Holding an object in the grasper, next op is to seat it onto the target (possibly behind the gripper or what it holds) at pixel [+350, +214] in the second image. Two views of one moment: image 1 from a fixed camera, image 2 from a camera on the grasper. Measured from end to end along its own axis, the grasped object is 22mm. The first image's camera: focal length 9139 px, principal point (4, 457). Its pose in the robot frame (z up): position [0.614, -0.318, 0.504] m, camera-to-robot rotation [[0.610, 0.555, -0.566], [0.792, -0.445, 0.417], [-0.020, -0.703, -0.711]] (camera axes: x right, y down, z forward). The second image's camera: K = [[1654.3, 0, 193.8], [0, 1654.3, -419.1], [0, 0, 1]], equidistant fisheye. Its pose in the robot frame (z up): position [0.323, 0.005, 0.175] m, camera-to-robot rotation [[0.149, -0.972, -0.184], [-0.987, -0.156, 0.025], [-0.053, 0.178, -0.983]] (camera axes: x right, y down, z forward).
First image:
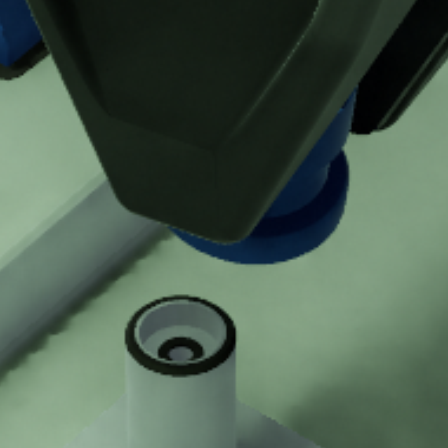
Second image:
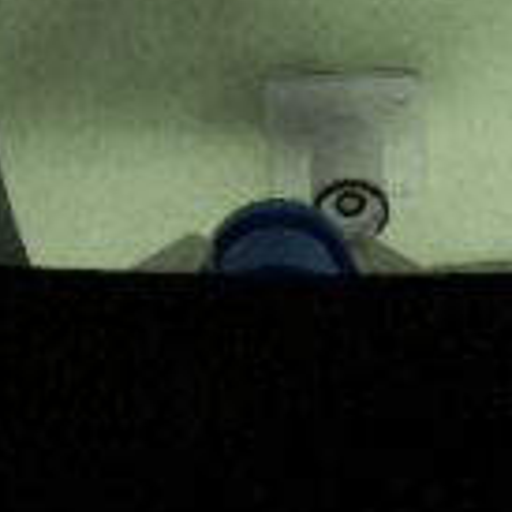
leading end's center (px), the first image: (247, 193)
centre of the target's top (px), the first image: (180, 331)
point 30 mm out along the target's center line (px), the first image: (177, 37)
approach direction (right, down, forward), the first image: [0.02, 0.70, 0.71]
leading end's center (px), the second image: (277, 261)
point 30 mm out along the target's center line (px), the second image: (360, 385)
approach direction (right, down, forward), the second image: [0.05, -0.18, 0.98]
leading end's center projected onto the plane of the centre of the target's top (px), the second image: (278, 216)
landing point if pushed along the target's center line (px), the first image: (247, 277)
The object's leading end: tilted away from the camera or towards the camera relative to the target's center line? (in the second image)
away
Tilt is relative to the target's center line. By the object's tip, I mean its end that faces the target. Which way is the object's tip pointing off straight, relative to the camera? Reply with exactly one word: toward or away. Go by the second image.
away
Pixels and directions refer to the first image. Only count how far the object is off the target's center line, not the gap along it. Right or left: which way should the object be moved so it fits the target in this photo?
left
